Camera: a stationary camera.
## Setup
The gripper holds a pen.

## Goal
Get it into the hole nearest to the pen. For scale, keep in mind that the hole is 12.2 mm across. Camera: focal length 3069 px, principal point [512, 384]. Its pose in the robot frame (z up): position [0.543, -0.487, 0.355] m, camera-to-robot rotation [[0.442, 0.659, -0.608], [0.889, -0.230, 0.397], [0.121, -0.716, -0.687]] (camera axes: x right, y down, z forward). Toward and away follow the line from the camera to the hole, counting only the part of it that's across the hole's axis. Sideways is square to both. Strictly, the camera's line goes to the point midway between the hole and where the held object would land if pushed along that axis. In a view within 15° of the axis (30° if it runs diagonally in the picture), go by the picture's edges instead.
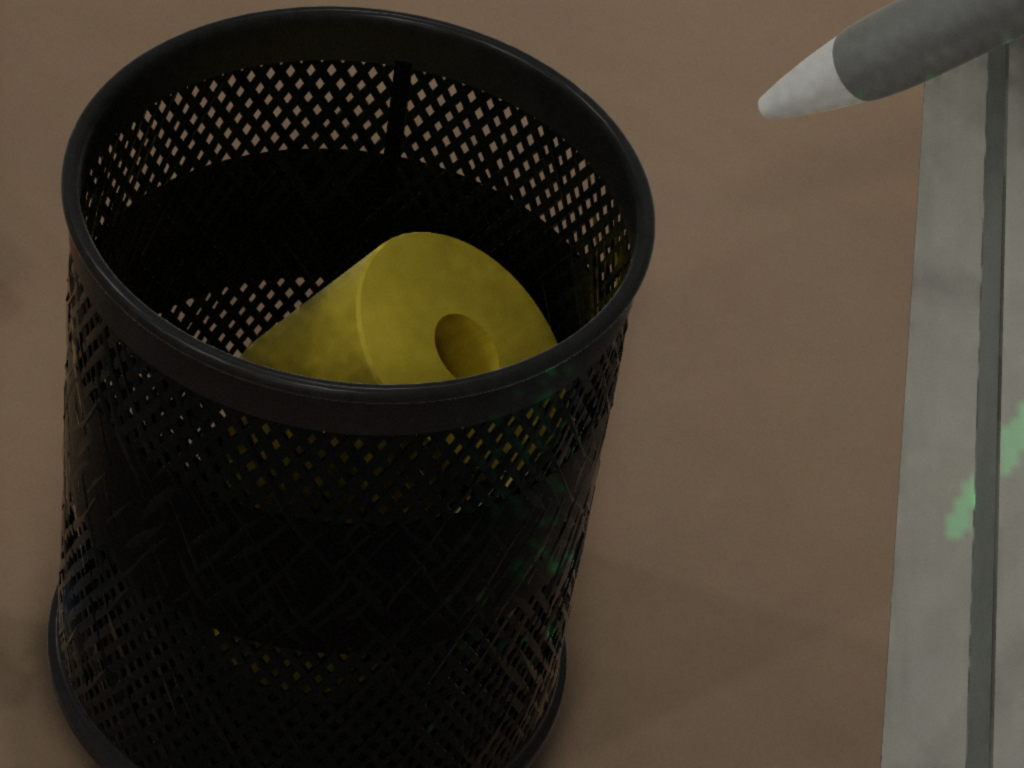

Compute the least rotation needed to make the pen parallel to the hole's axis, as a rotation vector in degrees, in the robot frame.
[2, -8, 3]
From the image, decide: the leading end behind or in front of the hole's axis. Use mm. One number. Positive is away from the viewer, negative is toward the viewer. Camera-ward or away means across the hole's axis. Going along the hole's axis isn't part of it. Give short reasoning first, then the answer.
Leading end at [765, 108], hole at [467, 350]
Gap along the axis ≈ 68.5 mm
Pushed straight in, it lands at [445, 336]
Its miss has a component of 9.8 px toward the viewer
Scale that way ≈ 4.39 px/mm
Offset = 9.8 / 4.39 = 2.2 mm
Answer: -2.2
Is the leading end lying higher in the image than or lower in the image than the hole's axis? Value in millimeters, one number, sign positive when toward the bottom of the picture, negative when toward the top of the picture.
-3.5
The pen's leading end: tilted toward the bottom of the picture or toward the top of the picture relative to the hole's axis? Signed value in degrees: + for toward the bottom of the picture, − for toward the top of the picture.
-9
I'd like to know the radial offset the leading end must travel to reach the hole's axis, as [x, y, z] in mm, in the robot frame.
[1.7, 3.1, -2.3]
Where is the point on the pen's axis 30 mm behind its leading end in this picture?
[943, 26]
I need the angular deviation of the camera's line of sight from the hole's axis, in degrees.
50°
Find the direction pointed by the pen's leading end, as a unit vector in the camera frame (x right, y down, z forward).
[-0.69, 0.29, 0.66]
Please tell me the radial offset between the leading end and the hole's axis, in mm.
4.2 mm
